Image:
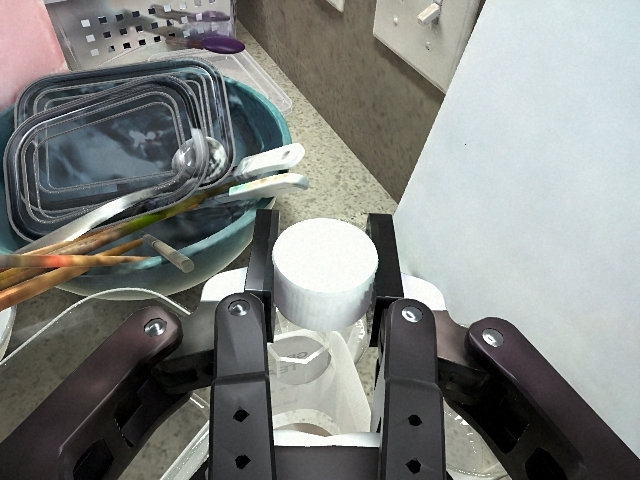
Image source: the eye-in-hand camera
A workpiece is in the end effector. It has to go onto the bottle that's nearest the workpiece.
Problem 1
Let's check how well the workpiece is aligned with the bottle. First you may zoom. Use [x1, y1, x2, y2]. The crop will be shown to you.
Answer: [200, 220, 420, 440]
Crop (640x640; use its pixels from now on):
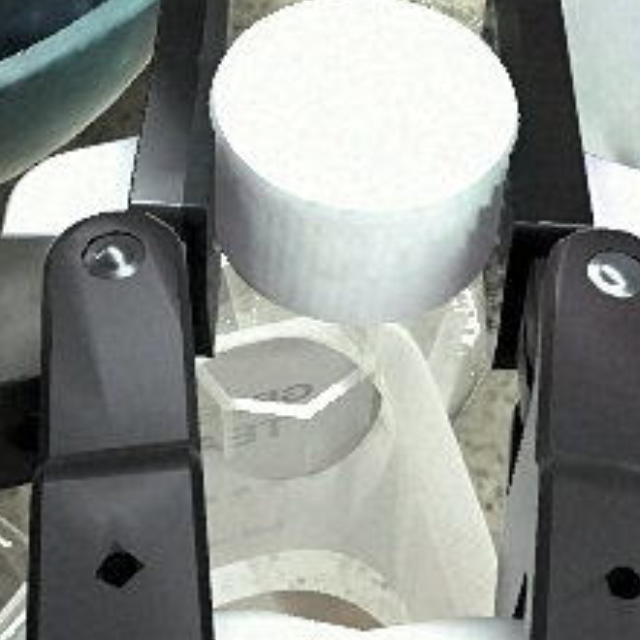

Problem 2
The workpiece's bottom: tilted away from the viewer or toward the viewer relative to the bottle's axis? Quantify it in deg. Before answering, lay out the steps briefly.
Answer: If it were straight, the workpiece would be seen about 35° from end-on
It's seen about 40° from end-on
Its top leans 40 - 35 = 5° away from the viewer, so its bottom points toward the viewer
Answer: 5° toward

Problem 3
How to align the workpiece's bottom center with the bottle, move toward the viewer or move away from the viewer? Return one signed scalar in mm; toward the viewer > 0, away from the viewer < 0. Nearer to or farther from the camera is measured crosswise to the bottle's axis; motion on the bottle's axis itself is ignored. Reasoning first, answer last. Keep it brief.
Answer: Bottom at (354, 206), bottle at (279, 321)
Gap along the axis ≈ 22.6 mm
Pushed straight on, it lands at (345, 319)
Its miss has a component of 5.7 px away from the viewer
Scale that way ≈ 7.49 px/mm
Offset = 5.7 / 7.49 = 0.8 mm
Answer: 0.8

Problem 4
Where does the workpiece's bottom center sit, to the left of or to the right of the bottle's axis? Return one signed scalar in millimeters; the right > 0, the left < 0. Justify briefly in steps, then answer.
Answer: Bottom at (354, 206), bottle at (279, 321)
Gap along the axis ≈ 22.6 mm
Pushed straight on, it lands at (345, 319)
Its miss has a component of 65.7 px to the right
Scale that way ≈ 8.57 px/mm
Offset = 65.7 / 8.57 = 7.7 mm
Answer: 7.7

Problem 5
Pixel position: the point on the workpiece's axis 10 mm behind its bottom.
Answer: (361, 141)

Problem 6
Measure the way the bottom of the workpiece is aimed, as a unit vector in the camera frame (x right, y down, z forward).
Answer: [-0.06, 0.72, 0.69]

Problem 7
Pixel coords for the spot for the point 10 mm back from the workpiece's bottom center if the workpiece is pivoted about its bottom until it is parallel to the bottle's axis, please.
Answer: (359, 148)

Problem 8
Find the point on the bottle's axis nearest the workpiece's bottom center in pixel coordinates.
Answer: (281, 209)

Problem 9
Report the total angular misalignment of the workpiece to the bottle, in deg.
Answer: 5
